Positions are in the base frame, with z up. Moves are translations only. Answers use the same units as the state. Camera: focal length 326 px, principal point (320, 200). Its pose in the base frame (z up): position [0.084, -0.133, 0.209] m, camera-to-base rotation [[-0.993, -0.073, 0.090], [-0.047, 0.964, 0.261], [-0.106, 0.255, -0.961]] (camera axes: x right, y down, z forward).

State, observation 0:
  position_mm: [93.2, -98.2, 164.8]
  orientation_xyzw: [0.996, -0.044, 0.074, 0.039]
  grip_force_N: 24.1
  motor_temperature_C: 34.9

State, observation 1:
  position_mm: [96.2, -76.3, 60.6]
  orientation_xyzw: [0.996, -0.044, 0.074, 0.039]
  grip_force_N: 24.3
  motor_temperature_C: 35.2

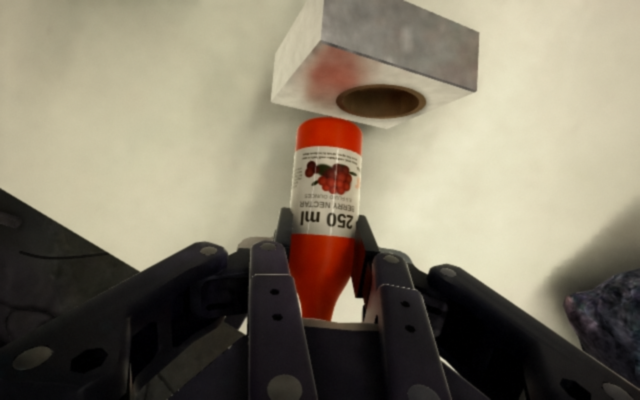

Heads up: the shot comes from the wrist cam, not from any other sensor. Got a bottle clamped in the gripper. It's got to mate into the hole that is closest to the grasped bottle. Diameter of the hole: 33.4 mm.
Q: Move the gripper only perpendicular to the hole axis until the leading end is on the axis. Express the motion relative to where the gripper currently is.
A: [-22.3, -4.3, 12.0]

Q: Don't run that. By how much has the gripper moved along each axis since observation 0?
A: [3.0, 21.9, -104.2]

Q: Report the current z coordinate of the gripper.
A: 60.6 mm
